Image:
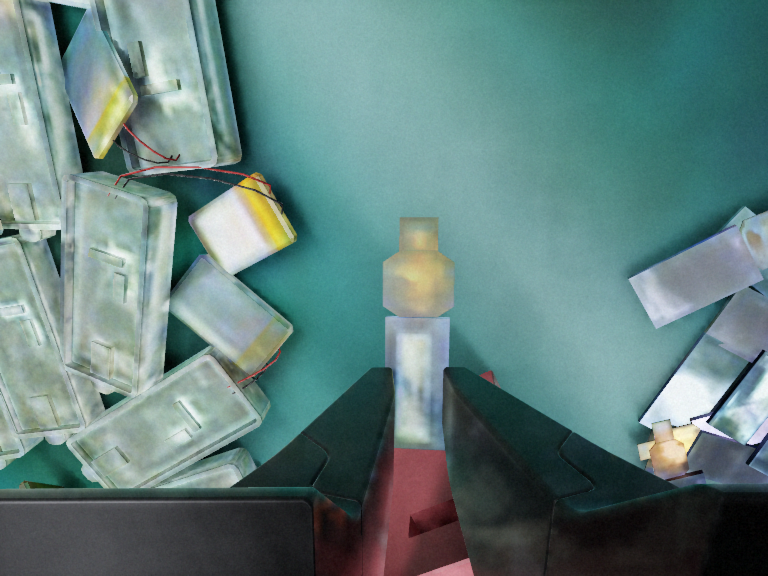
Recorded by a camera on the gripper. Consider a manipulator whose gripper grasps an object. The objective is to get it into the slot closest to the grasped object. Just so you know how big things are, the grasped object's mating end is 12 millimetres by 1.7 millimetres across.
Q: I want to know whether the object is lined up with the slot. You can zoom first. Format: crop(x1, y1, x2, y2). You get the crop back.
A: crop(230, 206, 600, 576)
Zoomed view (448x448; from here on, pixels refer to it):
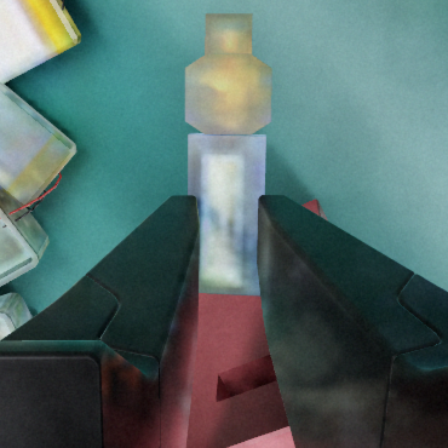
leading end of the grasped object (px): [224, 292]
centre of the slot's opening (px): [265, 370]
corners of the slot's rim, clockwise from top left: [218, 373], [313, 338], [316, 366], [215, 402]
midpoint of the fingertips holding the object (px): [222, 228]
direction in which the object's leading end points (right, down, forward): [0.00, 0.99, 0.14]
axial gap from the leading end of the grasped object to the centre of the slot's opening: 15.2 mm
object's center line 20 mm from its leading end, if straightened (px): [167, 185]
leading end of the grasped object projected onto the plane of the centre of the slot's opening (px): [266, 369]
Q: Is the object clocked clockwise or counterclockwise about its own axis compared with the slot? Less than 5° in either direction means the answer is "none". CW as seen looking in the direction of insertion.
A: none
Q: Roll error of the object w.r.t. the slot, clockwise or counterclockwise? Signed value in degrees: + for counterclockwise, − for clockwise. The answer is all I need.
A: 2
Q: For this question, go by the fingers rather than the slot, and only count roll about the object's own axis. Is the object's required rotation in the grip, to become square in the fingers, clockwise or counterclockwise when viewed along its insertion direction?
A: Counterclockwise
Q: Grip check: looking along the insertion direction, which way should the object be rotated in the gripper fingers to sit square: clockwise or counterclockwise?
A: Counterclockwise
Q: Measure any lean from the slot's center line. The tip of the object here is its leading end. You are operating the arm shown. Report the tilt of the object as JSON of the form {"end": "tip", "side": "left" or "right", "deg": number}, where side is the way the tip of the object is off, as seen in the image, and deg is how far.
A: {"end": "tip", "side": "left", "deg": 27}
